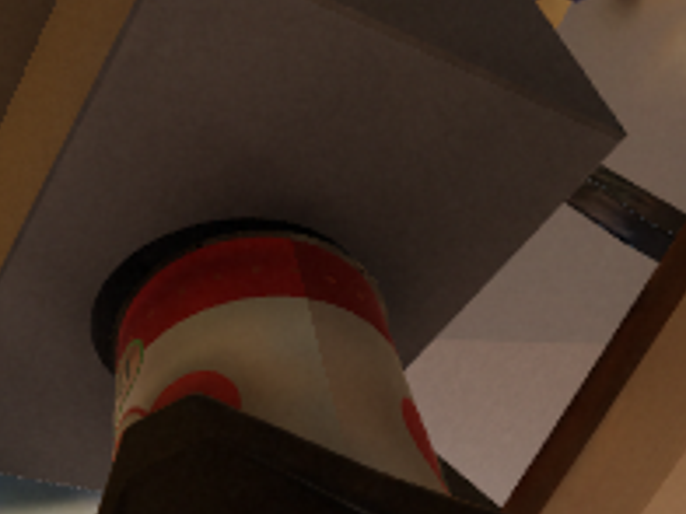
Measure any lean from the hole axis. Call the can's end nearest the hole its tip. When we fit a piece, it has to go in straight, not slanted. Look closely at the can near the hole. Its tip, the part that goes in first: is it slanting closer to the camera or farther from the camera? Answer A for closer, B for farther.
B

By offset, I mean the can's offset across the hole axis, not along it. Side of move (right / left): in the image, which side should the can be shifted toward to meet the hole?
Left
